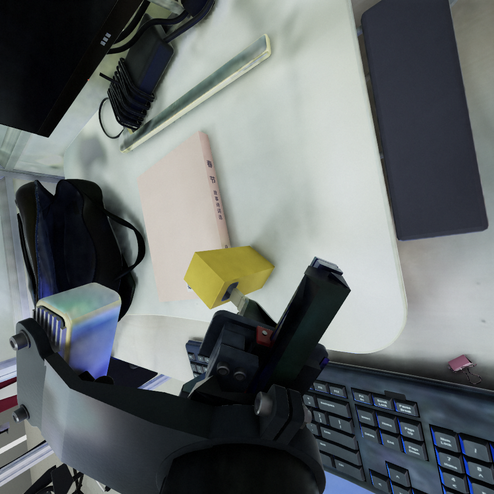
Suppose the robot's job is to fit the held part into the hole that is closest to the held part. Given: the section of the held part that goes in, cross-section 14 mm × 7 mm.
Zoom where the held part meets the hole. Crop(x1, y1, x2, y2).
crop(180, 250, 280, 350)
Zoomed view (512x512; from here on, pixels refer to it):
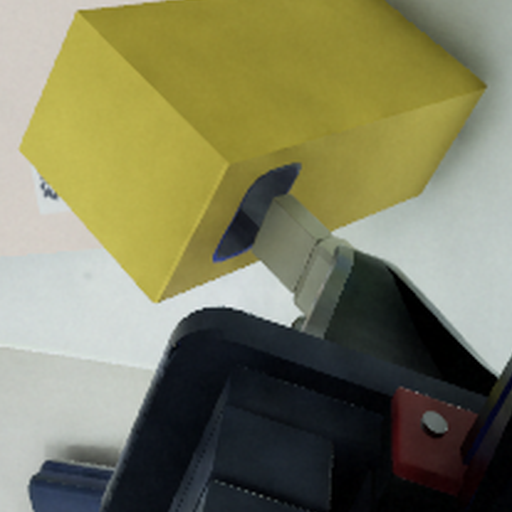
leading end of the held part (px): (270, 221)
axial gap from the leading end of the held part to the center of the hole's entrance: 2.9 mm
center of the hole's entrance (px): (257, 212)
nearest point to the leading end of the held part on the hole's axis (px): (267, 223)
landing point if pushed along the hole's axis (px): (259, 210)
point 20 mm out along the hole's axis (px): (334, 291)
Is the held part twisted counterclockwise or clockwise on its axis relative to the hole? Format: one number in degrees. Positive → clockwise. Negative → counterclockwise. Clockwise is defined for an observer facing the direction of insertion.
0
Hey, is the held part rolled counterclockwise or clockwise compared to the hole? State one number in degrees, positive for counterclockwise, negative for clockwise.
0
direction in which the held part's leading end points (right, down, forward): [-0.65, -0.50, 0.57]
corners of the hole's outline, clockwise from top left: (256, 178), (302, 163), (258, 244), (210, 262)
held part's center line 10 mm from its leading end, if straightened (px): (308, 260)
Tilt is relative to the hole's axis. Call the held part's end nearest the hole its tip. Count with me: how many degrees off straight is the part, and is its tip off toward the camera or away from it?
8 degrees, away from the camera.
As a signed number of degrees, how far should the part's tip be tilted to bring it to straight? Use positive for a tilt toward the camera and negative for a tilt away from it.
+8°
